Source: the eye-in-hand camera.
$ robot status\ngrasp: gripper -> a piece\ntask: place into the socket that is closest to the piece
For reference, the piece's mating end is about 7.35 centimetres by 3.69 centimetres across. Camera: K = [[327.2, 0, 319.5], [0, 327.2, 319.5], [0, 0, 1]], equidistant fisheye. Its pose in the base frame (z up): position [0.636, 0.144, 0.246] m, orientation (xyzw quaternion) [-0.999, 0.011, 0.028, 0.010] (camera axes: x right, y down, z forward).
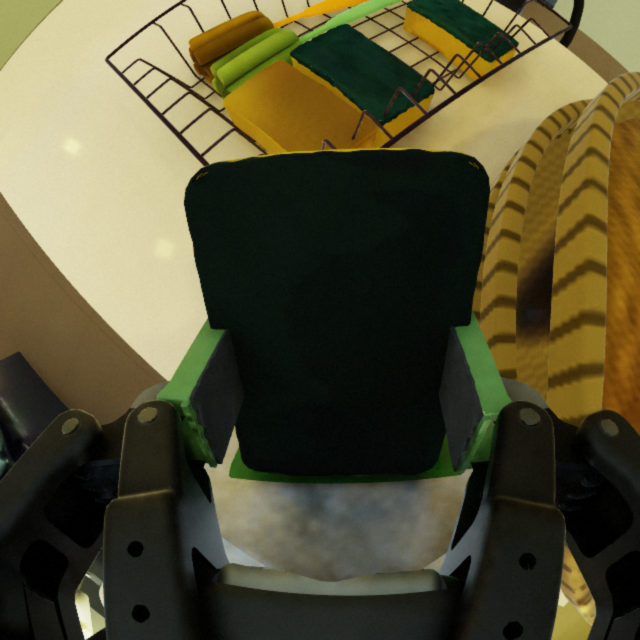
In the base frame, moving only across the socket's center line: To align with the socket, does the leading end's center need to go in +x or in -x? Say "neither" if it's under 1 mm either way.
+x
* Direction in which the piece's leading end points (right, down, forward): [0.05, 0.89, 0.46]
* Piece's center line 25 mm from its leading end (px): x=340, y=398
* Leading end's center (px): x=340, y=443
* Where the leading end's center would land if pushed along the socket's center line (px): x=340, y=449
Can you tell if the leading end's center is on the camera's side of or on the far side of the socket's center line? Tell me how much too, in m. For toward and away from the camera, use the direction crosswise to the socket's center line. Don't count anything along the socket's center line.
0.0029 m to the camera's side
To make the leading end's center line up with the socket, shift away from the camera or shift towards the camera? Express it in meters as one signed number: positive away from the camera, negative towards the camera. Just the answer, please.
0.0029
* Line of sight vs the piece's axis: 41.1°
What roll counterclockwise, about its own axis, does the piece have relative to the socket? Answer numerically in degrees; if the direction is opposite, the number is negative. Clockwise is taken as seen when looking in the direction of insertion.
-1.0
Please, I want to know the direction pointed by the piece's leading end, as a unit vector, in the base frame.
[0.00, -0.88, -0.47]
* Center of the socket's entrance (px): x=346, y=445
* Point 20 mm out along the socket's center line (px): x=346, y=405
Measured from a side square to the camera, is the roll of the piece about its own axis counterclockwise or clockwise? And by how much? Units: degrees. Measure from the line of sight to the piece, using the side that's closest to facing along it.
1.1° clockwise
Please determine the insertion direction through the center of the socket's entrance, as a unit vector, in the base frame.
[0.00, -0.96, -0.28]
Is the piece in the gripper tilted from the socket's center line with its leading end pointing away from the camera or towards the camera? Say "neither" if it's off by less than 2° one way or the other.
Away
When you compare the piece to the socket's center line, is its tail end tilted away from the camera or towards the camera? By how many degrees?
12.0° towards
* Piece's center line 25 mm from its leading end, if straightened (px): x=339, y=390
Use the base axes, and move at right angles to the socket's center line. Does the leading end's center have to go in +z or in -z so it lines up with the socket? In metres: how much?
0.0028 m -z
